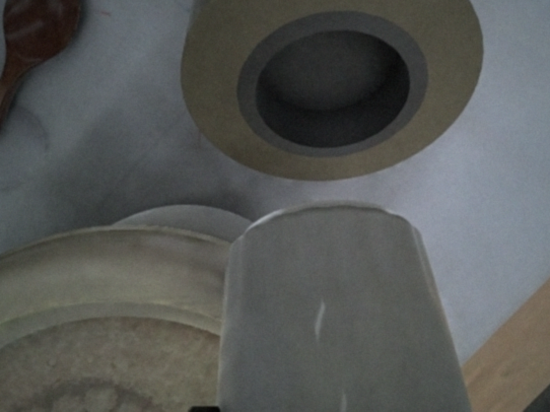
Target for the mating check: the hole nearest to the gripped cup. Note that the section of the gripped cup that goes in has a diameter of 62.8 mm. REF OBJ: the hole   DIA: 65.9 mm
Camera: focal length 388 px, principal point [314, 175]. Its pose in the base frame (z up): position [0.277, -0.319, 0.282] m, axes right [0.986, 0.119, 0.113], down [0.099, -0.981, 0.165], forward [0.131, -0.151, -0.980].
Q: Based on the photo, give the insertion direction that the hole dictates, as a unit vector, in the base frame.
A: [-0.08, 0.69, -0.72]
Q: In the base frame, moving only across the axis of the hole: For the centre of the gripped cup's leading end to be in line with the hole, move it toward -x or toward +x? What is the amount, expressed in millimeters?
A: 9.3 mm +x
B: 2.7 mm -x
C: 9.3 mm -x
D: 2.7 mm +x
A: A
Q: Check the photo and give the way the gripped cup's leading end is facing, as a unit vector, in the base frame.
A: [-0.08, 0.70, -0.71]
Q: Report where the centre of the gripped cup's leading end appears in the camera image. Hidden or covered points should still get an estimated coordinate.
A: [324, 243]
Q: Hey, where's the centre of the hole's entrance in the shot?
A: [332, 98]
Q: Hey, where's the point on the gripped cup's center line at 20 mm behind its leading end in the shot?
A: [330, 304]
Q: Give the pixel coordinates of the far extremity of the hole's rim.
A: [337, 147]
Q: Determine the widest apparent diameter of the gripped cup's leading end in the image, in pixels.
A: 169
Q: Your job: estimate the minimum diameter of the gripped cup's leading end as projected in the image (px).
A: 75
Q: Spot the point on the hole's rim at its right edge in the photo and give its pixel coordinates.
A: [410, 88]
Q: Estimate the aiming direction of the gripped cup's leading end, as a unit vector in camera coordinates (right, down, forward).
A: [-0.08, -0.81, 0.58]
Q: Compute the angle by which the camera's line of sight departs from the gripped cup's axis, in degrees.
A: 64.6
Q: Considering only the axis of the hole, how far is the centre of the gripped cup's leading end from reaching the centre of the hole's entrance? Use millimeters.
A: 67.1 mm
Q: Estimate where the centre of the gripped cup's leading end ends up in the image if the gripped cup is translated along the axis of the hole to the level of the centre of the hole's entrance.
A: [310, 101]
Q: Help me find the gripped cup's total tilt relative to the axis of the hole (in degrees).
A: 0.5
